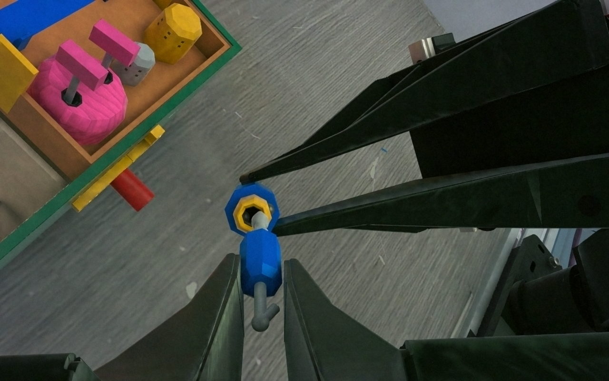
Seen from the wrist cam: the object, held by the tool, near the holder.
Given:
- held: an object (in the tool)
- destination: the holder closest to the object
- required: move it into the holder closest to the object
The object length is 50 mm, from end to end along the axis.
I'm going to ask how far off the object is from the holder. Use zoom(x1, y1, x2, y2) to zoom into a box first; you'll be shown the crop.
zoom(200, 160, 340, 300)
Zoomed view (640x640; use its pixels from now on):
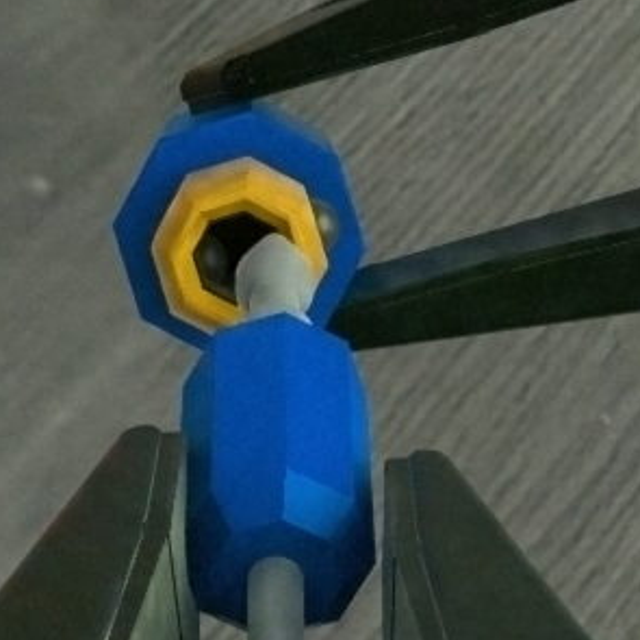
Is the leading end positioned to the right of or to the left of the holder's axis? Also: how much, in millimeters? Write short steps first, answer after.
Leading end at (274, 245), holder at (240, 259)
Gap along the axis ≈ 23.8 mm
Pushed straight in, it lands at (276, 204)
Its miss has a component of 37.2 px to the right
Scale that way ≈ 15.17 px/mm
Offset = 37.2 / 15.17 = 2.5 mm
Answer: 2.5 mm right
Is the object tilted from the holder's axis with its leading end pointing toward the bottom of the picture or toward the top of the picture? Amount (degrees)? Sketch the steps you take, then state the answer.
Leading end at (274, 245)
30 mm back along its center line: (275, 522)
If it were straight, that would be at (270, 316)
The difference has a component of 212.5 px toward the bottom of the picture
At about 20.49 px/mm, that's 212.5 / 20.49 = 10.4 mm
Its back end leans asin(10.4 / 30) = 20° that way, so its leading end points toward the top of the picture
Answer: 20 degrees up
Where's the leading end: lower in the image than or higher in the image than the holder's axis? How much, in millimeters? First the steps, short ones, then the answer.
Leading end at (274, 245), holder at (240, 259)
Gap along the axis ≈ 23.8 mm
Pushed straight in, it lands at (276, 204)
Its miss has a component of 54.1 px toward the top of the picture
Scale that way ≈ 15.1 px/mm
Offset = 54.1 / 15.1 = 3.6 mm
Answer: 3.6 mm higher
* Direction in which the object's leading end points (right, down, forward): [-0.06, -0.42, 0.91]
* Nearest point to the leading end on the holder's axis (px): (232, 307)
